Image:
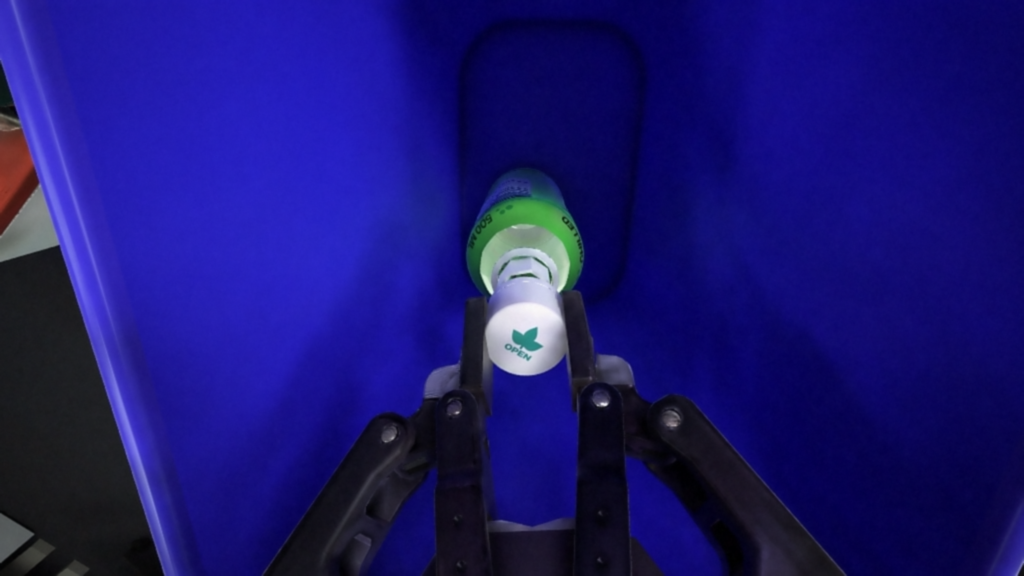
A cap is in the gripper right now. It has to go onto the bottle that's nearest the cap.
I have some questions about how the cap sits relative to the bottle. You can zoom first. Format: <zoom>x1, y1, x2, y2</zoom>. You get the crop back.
<zoom>420, 220, 570, 370</zoom>
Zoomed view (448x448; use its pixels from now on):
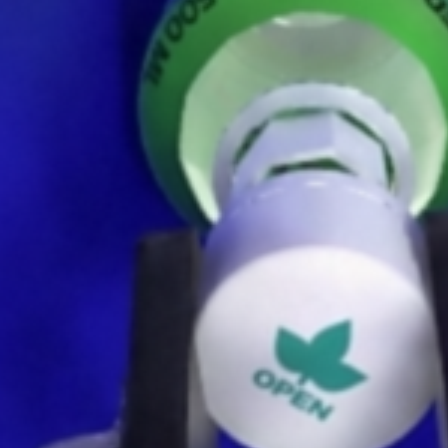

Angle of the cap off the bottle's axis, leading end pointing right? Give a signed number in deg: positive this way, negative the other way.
0

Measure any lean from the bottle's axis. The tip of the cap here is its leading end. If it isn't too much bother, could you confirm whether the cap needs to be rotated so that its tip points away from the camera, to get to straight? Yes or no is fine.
Yes

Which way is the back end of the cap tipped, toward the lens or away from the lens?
Away from the lens

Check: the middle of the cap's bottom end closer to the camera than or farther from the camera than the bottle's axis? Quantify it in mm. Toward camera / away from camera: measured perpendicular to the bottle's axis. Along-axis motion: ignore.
1.9 mm closer

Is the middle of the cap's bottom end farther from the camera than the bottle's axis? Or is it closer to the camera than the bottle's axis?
closer
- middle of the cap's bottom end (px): (316, 274)
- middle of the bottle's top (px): (313, 226)
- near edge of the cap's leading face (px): (315, 168)
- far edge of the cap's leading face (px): (316, 371)
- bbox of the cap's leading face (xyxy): [202, 168, 432, 371]
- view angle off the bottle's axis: 23 degrees
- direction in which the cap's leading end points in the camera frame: [0.03, -0.43, 0.90]
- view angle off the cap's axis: 29 degrees
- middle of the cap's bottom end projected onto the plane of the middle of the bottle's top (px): (315, 214)
